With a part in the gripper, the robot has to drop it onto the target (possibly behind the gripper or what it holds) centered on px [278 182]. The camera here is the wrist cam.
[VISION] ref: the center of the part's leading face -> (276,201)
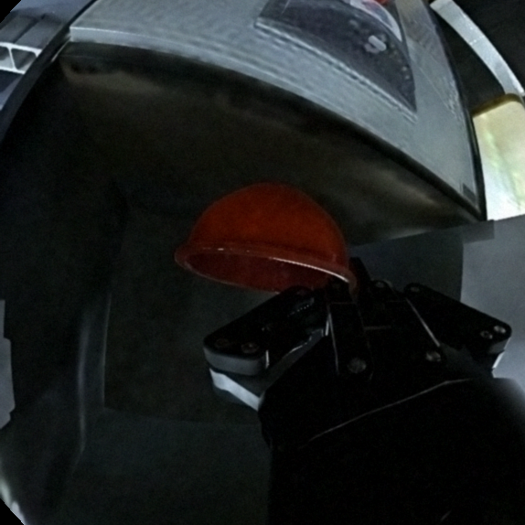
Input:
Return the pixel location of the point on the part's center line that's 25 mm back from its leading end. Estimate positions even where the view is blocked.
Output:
(271,235)

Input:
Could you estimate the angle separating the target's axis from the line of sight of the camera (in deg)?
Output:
65

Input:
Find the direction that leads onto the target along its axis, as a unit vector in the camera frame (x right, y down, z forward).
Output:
[0.16, -0.97, 0.16]

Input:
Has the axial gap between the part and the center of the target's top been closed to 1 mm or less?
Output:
no

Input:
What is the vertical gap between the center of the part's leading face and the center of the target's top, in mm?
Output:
14.7

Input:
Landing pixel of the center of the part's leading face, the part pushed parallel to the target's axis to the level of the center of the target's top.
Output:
(280,181)

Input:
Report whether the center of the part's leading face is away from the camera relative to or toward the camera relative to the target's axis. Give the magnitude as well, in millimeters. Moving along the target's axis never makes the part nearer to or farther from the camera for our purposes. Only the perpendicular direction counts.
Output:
2.1 mm toward

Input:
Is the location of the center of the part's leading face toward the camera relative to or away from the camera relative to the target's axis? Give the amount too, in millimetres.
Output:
2.1 mm toward

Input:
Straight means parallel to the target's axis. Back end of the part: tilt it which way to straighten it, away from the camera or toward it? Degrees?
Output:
Away from the camera, 6°

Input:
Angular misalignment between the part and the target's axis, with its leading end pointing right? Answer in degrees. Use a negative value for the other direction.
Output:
-1

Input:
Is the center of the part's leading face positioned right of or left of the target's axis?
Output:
right
